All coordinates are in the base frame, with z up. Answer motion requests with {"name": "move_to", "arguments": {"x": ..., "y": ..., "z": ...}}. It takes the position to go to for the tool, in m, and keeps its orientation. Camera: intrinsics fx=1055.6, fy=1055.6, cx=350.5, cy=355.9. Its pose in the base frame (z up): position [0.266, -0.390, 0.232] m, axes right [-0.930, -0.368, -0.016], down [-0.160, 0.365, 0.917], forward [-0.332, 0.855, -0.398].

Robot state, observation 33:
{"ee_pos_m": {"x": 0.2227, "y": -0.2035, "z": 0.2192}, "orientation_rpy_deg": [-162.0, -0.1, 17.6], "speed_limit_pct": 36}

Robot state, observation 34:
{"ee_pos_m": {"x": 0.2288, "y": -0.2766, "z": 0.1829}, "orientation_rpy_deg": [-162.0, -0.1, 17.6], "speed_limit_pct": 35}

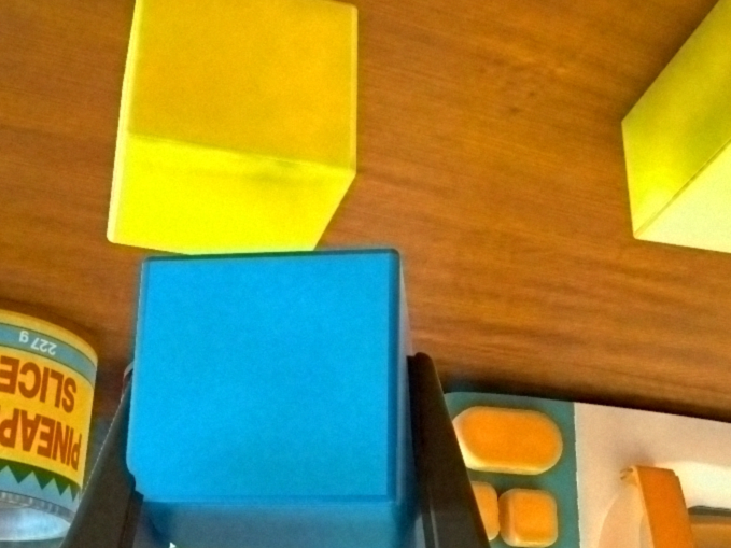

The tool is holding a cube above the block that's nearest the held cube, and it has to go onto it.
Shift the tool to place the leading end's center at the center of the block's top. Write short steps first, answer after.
Now at {"x": 0.2288, "y": -0.2766, "z": 0.1829}
Move by {"x": 0.0062, "y": 0.0126, "z": -0.0185}
x: 0.2288 + 0.0062 = 0.2350
y: -0.2766 + 0.0126 = -0.2640
z: 0.1829 - 0.0185 = 0.1644
So: {"name": "move_to", "arguments": {"x": 0.2350, "y": -0.2640, "z": 0.1644}}

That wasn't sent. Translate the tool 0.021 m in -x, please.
{"name": "move_to", "arguments": {"x": 0.2078, "y": -0.2766, "z": 0.1829}}

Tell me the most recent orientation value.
[-162.0, -0.1, 17.6]
